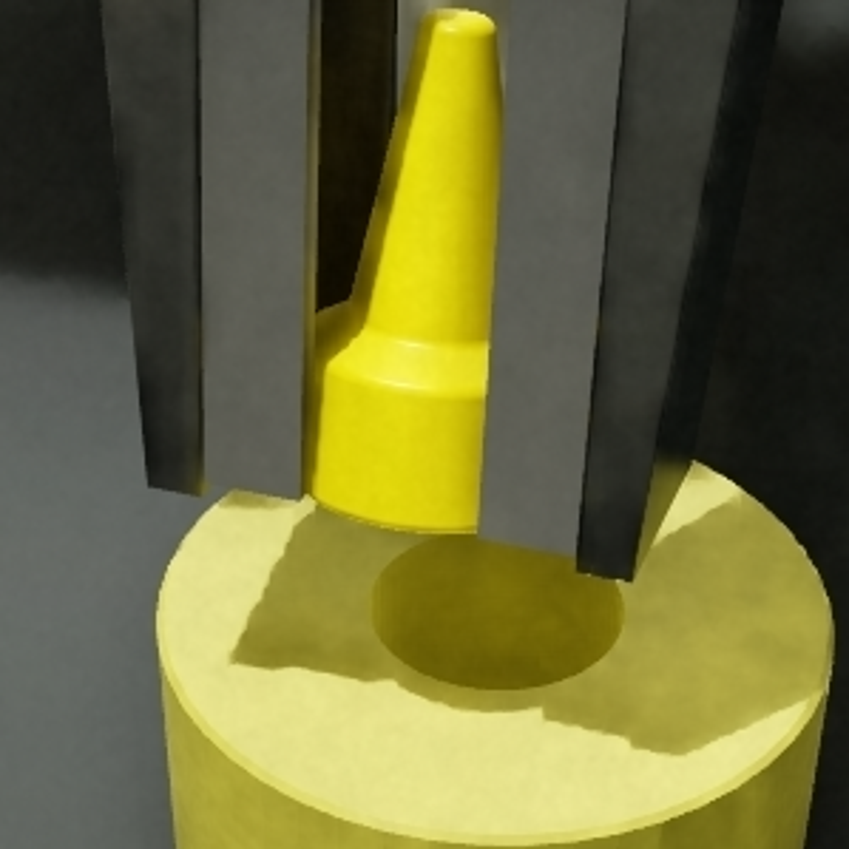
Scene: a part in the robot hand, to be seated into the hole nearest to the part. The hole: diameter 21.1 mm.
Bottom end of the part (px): (423, 484)
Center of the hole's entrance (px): (496, 607)
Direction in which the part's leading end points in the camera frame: [-0.09, 0.82, 0.57]
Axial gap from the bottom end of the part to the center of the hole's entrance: 17 mm
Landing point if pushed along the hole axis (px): (422, 656)
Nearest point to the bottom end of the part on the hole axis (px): (502, 436)
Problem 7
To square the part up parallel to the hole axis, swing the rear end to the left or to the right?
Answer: Left
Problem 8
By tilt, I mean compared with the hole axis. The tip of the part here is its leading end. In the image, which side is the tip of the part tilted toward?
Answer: Left
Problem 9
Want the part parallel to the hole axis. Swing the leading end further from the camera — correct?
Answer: Yes
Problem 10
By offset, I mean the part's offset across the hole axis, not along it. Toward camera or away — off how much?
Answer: 7 mm toward the camera.
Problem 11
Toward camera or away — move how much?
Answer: 7 mm away from the camera.
